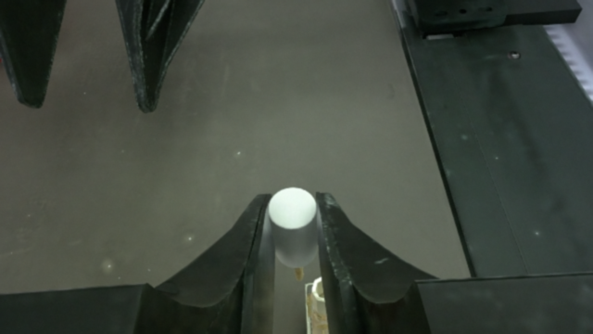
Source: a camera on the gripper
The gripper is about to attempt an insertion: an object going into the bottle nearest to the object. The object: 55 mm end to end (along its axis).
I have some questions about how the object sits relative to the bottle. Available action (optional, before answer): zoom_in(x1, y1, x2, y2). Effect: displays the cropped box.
zoom_in(240, 200, 370, 330)
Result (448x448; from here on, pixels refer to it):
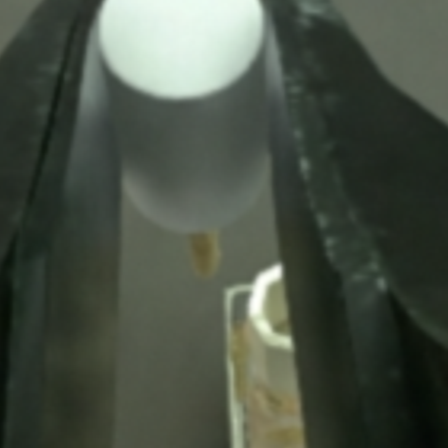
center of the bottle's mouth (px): (295, 305)
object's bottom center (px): (206, 268)
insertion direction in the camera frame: [0.06, 0.59, 0.81]
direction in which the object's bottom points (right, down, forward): [0.05, 0.60, 0.80]
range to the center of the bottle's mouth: 18.2 cm
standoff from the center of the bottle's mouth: 3 mm
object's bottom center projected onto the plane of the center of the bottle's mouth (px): (207, 277)
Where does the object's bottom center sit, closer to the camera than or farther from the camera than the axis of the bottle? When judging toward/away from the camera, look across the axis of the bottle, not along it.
farther
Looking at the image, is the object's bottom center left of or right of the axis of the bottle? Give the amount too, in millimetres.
10 mm left
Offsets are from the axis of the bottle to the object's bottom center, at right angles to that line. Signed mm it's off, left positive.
10 mm
